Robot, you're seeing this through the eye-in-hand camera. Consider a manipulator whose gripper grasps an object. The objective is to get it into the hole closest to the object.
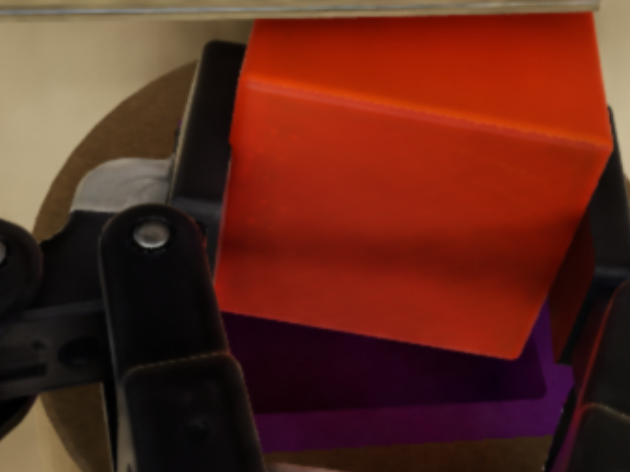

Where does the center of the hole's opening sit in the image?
(366, 259)

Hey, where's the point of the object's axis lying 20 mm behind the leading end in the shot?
(395, 137)

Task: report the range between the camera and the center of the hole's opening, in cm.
20.2 cm

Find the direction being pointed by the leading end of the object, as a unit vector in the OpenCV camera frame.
[-0.19, 0.78, 0.60]

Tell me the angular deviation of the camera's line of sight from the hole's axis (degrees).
36

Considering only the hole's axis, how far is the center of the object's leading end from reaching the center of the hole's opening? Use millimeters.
5.5 mm

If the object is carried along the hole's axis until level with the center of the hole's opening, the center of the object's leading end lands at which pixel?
(369, 235)

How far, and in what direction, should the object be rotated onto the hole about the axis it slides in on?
12 degrees counterclockwise

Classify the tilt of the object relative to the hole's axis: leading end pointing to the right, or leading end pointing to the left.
Left

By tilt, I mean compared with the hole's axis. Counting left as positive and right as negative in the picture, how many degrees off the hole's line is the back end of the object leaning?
-2°

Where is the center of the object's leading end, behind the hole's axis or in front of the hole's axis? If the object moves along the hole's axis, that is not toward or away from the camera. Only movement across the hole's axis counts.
Behind

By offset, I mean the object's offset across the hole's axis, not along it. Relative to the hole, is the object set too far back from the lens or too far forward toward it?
Too far back from the lens, 5.4 mm.

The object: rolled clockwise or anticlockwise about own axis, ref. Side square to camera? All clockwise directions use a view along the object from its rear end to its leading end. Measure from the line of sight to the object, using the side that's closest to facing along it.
Anticlockwise

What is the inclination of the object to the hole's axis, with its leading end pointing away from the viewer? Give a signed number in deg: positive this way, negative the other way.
-5

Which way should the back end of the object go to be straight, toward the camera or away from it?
Toward the camera, by 5°.

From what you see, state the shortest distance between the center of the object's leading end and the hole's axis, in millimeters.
5.4
